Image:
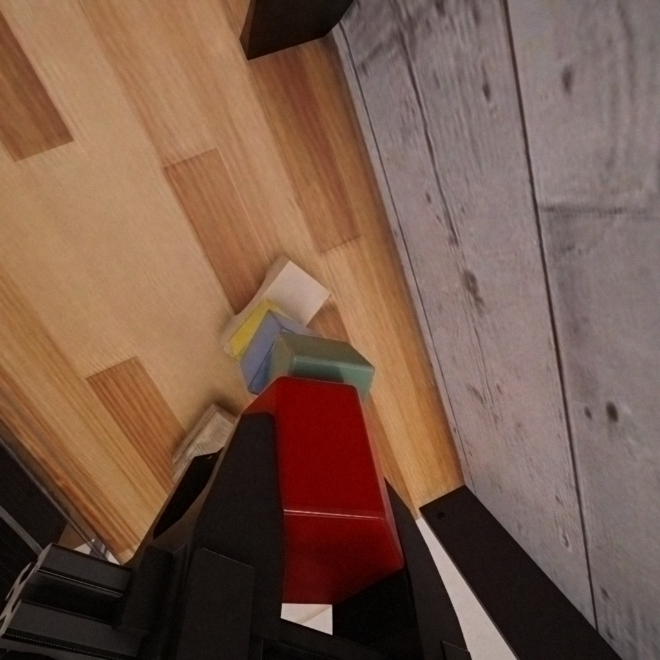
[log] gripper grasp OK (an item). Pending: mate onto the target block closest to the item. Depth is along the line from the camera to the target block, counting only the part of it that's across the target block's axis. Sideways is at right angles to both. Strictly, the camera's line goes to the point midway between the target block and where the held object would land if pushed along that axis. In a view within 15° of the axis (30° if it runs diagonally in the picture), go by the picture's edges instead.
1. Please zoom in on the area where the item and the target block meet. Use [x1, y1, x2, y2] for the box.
[130, 360, 430, 660]
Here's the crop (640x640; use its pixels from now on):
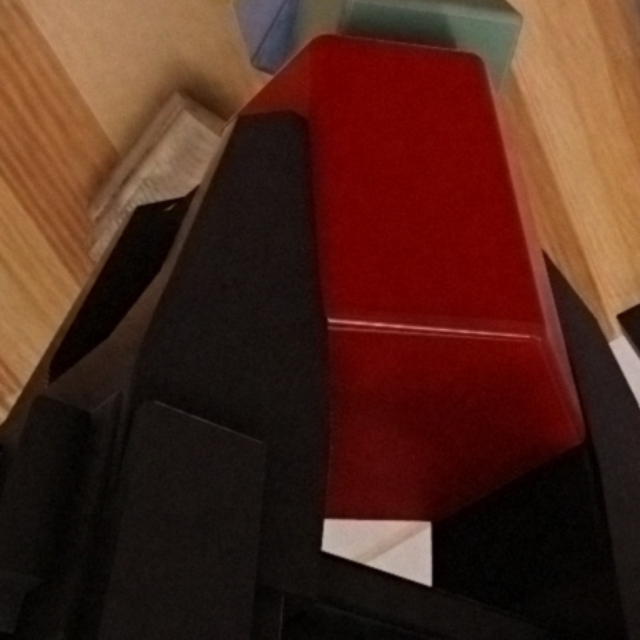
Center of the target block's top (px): (418, 91)
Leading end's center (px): (375, 142)
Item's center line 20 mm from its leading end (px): (378, 266)
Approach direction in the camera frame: [-0.27, -0.29, 0.92]
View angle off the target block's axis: 32°
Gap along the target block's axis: 10.3 mm
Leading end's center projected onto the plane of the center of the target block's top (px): (360, 106)
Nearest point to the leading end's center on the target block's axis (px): (436, 124)
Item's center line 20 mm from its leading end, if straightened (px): (410, 229)
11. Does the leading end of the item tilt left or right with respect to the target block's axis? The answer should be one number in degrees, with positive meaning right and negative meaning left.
16
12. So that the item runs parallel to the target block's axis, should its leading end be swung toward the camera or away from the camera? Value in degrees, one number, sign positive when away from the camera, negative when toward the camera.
10
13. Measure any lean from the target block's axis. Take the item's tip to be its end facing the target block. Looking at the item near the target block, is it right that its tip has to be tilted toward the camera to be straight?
No
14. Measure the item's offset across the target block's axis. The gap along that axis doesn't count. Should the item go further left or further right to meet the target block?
right
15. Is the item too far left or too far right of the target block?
left
